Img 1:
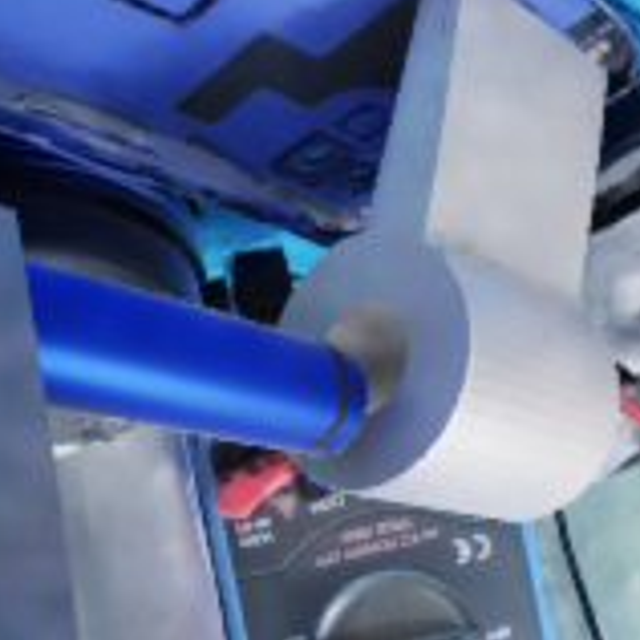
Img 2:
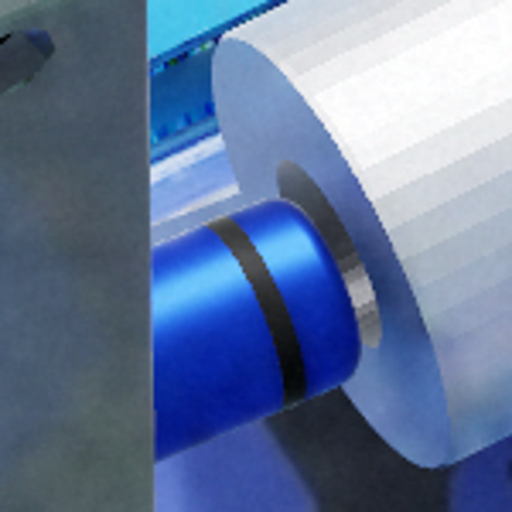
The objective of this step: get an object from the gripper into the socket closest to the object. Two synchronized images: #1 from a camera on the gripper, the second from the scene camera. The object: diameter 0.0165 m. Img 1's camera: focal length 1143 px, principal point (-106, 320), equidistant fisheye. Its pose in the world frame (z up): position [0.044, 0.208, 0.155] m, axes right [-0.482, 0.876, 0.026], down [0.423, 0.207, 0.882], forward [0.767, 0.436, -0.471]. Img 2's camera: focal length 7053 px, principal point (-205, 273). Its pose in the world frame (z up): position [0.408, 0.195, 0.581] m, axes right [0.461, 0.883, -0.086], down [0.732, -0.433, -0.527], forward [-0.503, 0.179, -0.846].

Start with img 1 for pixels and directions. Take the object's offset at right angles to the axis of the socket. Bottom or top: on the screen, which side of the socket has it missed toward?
bottom
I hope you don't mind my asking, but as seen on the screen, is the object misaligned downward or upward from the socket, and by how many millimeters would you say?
Downward, 8 mm
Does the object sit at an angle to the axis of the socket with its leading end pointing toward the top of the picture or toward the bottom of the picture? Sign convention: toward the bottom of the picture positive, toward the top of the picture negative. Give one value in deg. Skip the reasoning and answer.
-0.6
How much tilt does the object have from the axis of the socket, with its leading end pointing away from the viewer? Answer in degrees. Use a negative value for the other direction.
+3.7
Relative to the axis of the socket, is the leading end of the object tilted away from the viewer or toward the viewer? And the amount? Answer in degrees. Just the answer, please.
away, 3.7 deg
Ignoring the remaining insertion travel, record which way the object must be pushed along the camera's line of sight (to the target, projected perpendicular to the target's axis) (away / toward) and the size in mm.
Toward, 1 mm
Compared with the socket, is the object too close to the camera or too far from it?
Too far
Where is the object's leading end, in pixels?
(329, 401)
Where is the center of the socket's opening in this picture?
(362, 357)
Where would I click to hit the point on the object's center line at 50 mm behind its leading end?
(74, 342)
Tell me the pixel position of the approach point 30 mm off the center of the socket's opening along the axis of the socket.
(220, 315)
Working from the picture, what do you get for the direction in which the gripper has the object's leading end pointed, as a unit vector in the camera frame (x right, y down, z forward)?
[0.85, 0.19, 0.49]
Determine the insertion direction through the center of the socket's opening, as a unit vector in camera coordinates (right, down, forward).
[0.88, 0.21, 0.44]
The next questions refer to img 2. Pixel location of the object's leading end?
(325, 282)
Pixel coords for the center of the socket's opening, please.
(328, 253)
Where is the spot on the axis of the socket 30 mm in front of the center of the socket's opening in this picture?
(8, 412)
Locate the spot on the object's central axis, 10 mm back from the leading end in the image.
(215, 328)
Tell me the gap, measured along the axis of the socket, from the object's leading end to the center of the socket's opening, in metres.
0.003 m
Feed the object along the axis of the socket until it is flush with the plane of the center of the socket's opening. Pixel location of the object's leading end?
(359, 265)
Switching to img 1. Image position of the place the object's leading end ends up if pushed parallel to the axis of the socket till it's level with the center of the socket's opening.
(343, 405)
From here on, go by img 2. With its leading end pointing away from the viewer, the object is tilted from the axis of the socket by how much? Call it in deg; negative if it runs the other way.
+1.0
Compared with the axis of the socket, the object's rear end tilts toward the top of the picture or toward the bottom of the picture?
up
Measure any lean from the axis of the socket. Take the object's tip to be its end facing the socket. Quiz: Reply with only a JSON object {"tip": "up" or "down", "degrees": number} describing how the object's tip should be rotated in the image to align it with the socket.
{"tip": "up", "degrees": 3.6}
